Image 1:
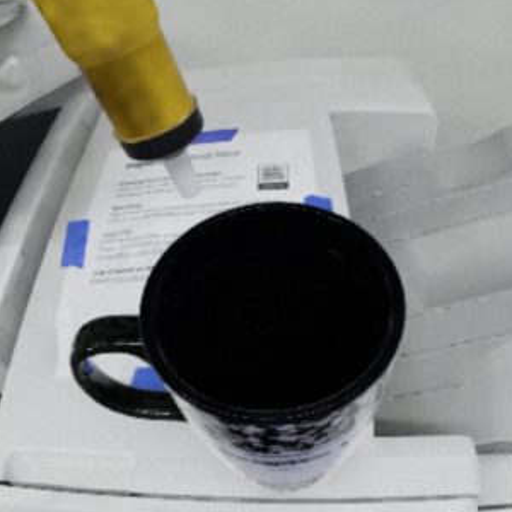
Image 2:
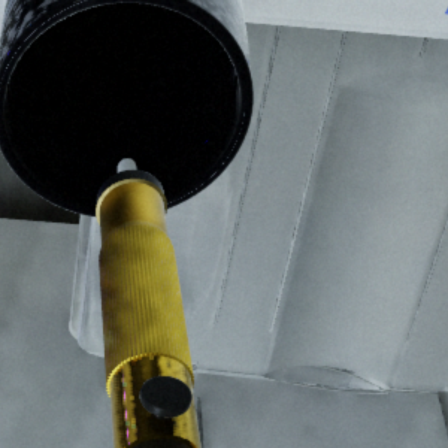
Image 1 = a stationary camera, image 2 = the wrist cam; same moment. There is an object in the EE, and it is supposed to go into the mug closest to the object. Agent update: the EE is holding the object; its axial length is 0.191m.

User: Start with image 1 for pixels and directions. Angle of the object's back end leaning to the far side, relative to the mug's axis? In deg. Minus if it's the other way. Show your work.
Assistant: If it were straight, the object would be seen about 51° from end-on
It's seen about 55° from end-on
Its back end leans 55 - 51 = 4° to the far side, so its leading end points to the near side
So: +4
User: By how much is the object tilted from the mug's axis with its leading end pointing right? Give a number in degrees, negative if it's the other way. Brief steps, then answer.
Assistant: Leading end at (191,192)
30 mm back along its center line: (142,92)
If it were straight, that would be at (160,90)
The difference has a component of 18.4 px left
At about 4.8 px/mm, that's 18.4 / 4.8 = 3.8 mm
Its back end leans asin(3.8 / 30) = 7° that way, so its leading end points right
So: +7
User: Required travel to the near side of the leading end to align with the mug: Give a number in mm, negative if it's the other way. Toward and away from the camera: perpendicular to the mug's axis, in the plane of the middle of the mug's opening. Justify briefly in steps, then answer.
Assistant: Image 1: leading end at (191,192), mug at (269,292)
Image 2: leading end at (126,166), mug at (119,119)
Let g be the gap along the axis, d the offset away from image 1's camera, and s the offset to the right in image 1
s ≈ -15.2 mm
In image 1 it looks 27.7 mm out along the axis: 0.59 g + 0.8 d + 0.07 s = 27.7
In image 2 it looks 2.1 mm across the axis (right is positive): 1.0 d + 0.06 s = 2.1
Solving: g = 44.7 mm, d = 3.0 mm
So: +3.0
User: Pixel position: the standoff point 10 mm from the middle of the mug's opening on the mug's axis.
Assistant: (267,273)
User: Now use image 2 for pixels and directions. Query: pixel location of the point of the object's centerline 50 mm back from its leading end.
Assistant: (137,266)
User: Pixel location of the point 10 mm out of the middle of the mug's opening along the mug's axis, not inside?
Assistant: (119,138)
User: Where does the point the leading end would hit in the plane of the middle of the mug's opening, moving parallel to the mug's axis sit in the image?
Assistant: (126,77)
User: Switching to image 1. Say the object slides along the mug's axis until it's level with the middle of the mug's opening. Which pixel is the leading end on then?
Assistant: (221,295)
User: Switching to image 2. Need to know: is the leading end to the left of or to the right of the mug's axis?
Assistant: Right
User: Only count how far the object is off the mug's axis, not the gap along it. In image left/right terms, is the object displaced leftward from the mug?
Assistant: No
